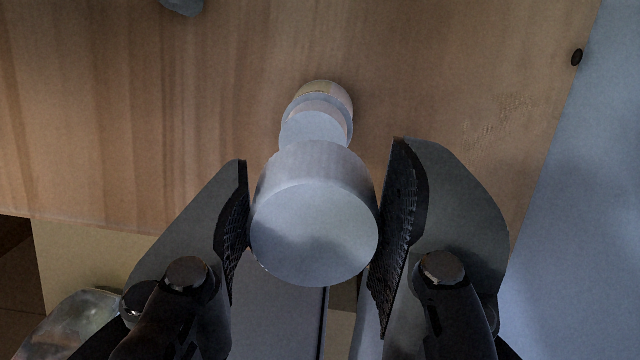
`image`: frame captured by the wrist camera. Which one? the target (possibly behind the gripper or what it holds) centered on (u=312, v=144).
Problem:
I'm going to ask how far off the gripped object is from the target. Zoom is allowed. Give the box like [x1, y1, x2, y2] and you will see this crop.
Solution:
[190, 40, 430, 280]
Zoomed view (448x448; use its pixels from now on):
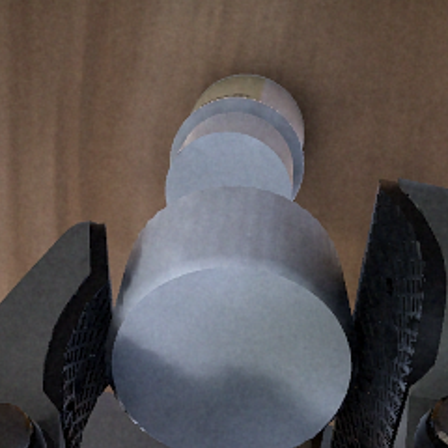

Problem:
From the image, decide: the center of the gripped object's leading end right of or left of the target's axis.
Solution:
Right

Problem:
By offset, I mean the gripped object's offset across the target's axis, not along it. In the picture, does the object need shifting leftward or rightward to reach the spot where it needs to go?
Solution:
It needs shifting leftward.

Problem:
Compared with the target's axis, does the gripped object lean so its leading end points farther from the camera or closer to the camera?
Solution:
Closer

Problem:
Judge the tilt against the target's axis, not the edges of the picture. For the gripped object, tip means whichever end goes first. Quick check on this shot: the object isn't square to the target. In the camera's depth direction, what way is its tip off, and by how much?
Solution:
Toward the camera, 5.1°

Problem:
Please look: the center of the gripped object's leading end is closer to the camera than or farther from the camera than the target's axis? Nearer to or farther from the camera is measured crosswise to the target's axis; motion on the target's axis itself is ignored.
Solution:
Closer

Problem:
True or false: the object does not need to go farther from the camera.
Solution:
False

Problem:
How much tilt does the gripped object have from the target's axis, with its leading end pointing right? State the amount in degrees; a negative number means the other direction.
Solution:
-5.2

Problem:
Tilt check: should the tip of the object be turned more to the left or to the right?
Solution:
right
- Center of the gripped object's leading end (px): [234, 285]
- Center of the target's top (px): [228, 194]
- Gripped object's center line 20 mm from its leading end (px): [231, 354]
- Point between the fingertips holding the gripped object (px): [236, 243]
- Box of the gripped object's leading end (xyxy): [126, 185, 342, 372]
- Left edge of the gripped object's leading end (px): [126, 263]
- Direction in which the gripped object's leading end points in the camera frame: [0.01, -0.48, 0.88]
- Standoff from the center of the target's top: 68.2 mm
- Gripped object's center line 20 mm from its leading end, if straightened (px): [222, 342]
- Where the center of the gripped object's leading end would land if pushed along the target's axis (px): [257, 171]
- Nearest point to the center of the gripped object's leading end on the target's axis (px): [192, 316]
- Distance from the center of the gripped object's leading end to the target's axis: 9.5 mm
